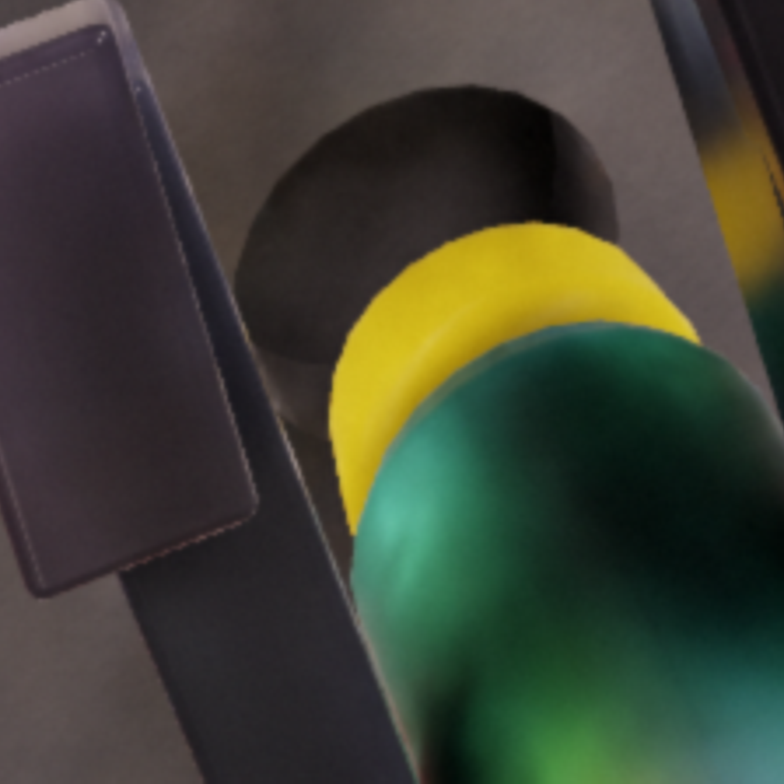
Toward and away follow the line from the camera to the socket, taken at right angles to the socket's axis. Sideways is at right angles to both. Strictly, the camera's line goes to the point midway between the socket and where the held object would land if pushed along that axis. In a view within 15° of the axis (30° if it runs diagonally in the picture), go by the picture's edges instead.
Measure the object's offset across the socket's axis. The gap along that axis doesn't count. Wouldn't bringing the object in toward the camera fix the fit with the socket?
Yes

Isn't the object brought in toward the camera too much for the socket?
No

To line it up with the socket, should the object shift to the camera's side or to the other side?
the camera's side

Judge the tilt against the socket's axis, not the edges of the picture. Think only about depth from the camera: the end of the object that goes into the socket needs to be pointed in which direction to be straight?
Away from the camera

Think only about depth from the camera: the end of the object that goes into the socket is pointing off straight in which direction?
Toward the camera

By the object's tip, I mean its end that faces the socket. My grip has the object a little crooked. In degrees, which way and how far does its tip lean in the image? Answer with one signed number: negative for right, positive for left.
-3°
